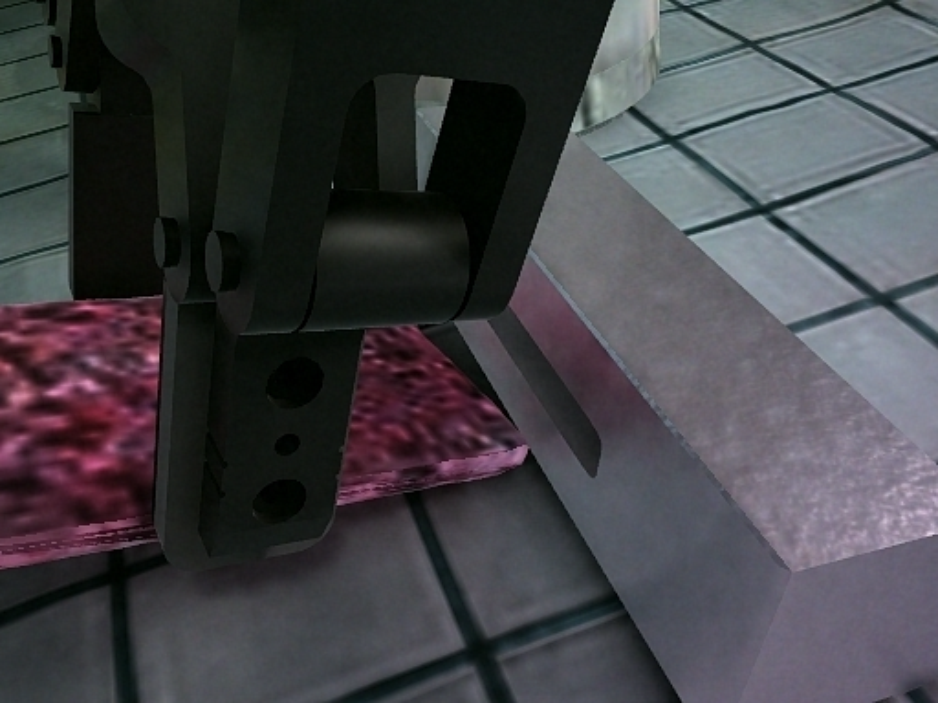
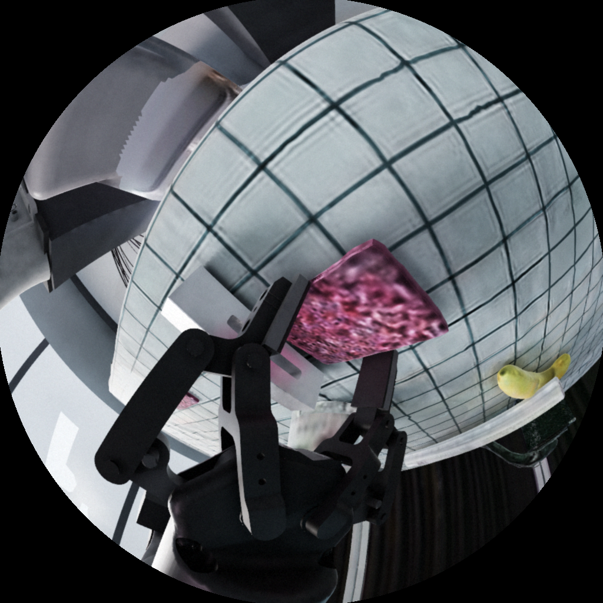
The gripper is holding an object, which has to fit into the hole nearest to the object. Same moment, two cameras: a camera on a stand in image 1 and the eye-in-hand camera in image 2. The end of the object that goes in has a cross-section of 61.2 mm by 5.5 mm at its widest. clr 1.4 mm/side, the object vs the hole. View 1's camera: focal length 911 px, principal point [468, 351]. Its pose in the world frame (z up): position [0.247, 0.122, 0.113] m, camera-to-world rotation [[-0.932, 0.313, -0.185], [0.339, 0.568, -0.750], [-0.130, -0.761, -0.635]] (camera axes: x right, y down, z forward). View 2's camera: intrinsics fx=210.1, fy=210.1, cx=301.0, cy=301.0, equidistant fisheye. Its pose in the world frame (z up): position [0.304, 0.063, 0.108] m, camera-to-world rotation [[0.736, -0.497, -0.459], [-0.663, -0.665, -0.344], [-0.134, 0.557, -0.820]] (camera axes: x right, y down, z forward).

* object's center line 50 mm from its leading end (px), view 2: [347, 324]

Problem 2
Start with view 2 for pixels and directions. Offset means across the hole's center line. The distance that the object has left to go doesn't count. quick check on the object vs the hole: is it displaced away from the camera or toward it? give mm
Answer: away from the camera, 21.4 mm

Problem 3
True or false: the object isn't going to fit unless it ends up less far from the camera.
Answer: True
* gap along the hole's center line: 4.9 mm
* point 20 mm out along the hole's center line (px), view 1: [391, 350]
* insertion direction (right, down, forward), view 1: [0.94, -0.15, 0.31]
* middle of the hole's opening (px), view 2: [267, 350]
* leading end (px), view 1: [447, 361]
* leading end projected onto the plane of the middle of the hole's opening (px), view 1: [472, 357]

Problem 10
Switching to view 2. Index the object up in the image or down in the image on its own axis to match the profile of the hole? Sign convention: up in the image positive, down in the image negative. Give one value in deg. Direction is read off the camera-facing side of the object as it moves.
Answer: 4

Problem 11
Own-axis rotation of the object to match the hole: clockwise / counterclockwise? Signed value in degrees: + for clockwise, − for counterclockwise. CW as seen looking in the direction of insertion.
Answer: 4
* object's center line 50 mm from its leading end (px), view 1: [164, 394]
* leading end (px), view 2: [295, 343]
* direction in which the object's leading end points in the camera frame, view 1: [0.87, -0.10, 0.49]
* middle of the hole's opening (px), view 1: [510, 332]
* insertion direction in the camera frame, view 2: [-0.69, 0.37, 0.62]

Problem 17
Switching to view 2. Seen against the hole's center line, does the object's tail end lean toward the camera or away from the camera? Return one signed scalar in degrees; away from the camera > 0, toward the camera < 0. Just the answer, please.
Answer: -11
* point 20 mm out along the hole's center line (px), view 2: [287, 343]
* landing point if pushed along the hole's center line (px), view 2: [290, 345]

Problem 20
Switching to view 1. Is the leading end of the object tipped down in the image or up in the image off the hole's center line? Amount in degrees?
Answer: down, 2°

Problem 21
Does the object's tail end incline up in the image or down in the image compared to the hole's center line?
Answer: up
